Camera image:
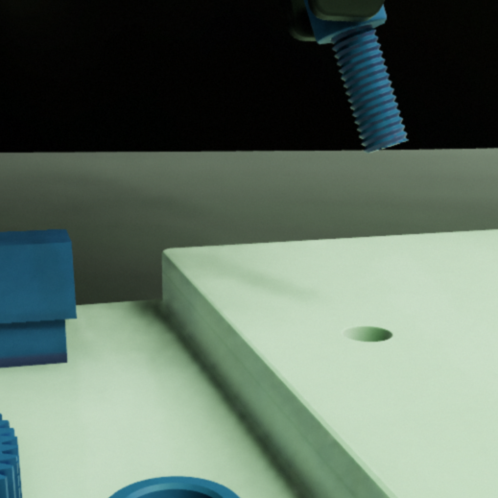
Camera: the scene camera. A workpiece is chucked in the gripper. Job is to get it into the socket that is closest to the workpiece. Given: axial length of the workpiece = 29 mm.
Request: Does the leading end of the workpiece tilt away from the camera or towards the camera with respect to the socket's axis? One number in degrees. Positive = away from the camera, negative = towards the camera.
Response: -8
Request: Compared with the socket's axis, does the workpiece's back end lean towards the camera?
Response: No
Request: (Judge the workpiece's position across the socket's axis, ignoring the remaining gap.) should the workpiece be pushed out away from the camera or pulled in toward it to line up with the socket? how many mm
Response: pulled in toward the camera, 2.8 mm
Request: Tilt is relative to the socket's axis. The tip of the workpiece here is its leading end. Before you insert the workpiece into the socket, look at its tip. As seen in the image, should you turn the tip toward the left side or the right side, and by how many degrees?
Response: The left side, 20 degrees
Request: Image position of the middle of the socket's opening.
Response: [367, 333]
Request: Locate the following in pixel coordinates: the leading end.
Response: [386, 147]
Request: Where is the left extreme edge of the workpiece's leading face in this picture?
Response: [364, 154]
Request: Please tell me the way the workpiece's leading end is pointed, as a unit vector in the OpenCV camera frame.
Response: [0.30, 0.94, 0.15]
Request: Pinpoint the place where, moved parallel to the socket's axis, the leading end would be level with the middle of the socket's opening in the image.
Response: [376, 328]
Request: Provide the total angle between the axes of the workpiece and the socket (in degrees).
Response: 21°
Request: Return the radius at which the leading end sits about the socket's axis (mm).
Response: 3.3 mm
